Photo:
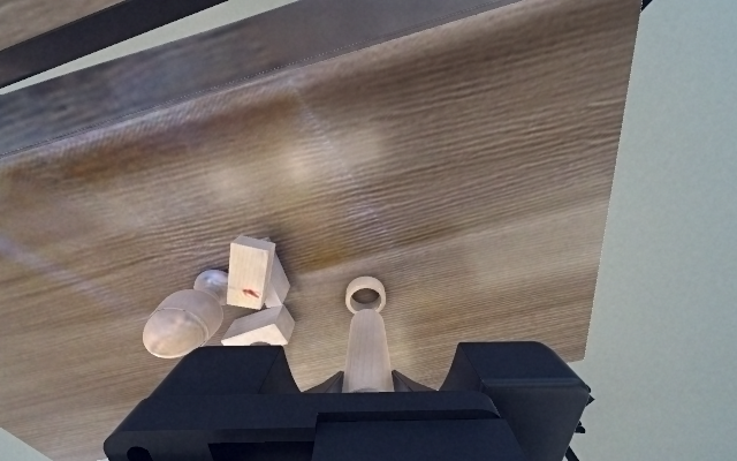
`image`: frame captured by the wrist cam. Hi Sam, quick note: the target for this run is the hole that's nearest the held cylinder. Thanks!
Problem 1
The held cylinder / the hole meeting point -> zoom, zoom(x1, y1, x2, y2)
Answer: zoom(220, 211, 470, 461)
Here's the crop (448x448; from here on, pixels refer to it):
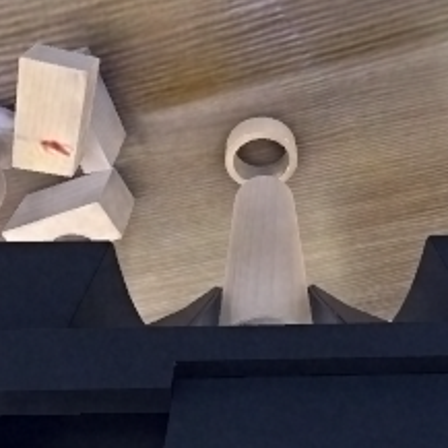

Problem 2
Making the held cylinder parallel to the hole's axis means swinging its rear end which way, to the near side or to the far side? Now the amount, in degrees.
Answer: Far side, 17°

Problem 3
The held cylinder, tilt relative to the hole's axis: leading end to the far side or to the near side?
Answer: Far side

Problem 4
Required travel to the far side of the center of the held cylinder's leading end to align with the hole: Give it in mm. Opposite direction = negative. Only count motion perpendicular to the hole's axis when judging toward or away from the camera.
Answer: 0

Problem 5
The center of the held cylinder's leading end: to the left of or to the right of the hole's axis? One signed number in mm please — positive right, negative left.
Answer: 0
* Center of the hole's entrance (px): [261, 161]
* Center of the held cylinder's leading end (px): [264, 204]
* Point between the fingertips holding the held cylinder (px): [261, 297]
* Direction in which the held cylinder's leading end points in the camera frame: [-0.01, -0.10, 1.00]
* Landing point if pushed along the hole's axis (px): [262, 161]
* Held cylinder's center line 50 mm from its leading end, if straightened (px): [268, 300]
